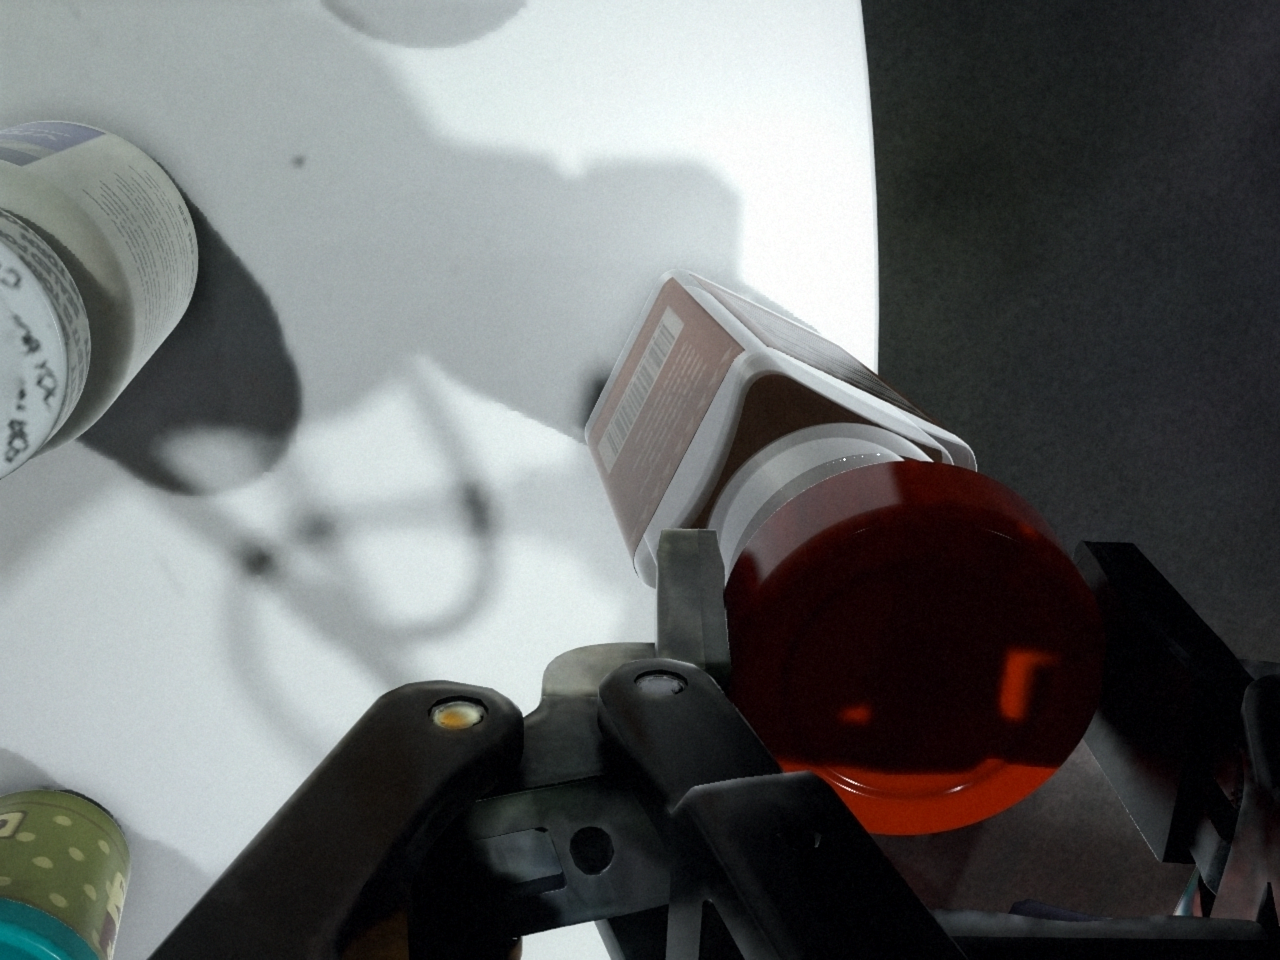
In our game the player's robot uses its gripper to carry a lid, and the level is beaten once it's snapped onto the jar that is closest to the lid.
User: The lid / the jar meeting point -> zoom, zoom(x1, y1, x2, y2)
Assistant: zoom(610, 180, 1280, 850)
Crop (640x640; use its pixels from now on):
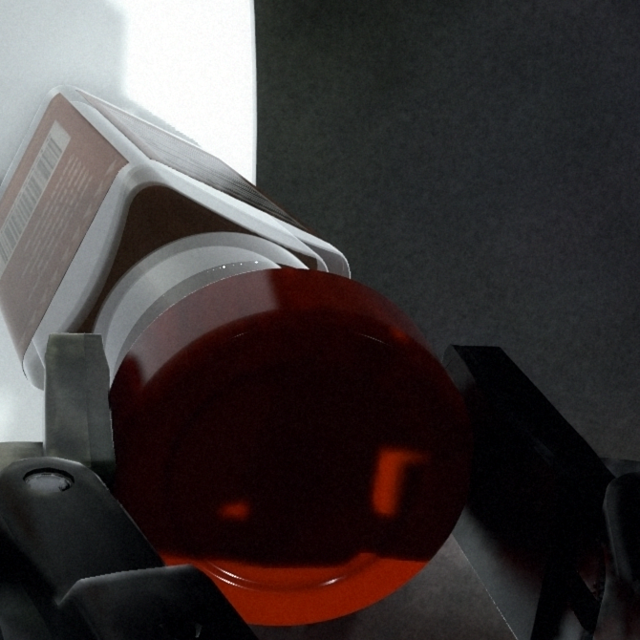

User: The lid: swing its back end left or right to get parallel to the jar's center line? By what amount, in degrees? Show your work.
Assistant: Leading end at [273, 425]
10 mm back along its center line: [287, 464]
If it were straight, that would be at [299, 458]
The difference has a component of 10.9 px left
At about 7.84 px/mm, that's 10.9 / 7.84 = 1.4 mm
Its back end leans asin(1.4 / 10) = 8° that way, so its leading end points right
=> Right, 8 degrees

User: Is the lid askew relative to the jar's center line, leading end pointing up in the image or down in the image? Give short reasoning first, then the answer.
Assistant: Leading end at [273, 425]
10 mm back along its center line: [287, 464]
If it were straight, that would be at [299, 458]
The difference has a component of 4.8 px down in the image
At about 7.4 px/mm, that's 4.8 / 7.4 = 0.6 mm
Its back end leans asin(0.6 / 10) = 3° that way, so its leading end points up in the image
=> Up

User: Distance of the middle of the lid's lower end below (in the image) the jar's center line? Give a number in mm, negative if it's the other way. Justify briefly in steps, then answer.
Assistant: Leading end at [273, 425], jar at [241, 390]
Gap along the axis ≈ 15.7 mm
Pushed straight on, it lands at [237, 379]
Its miss has a component of 11.2 px up in the image
Scale that way ≈ 6.54 px/mm
Offset = 11.2 / 6.54 = 1.7 mm
=> -1.7

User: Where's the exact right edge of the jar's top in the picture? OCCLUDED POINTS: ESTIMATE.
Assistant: [370, 382]

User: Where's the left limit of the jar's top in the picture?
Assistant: [108, 398]

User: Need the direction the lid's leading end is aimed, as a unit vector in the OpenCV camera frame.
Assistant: [-0.01, -0.38, 0.93]

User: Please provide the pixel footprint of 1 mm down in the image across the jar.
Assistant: 6.5
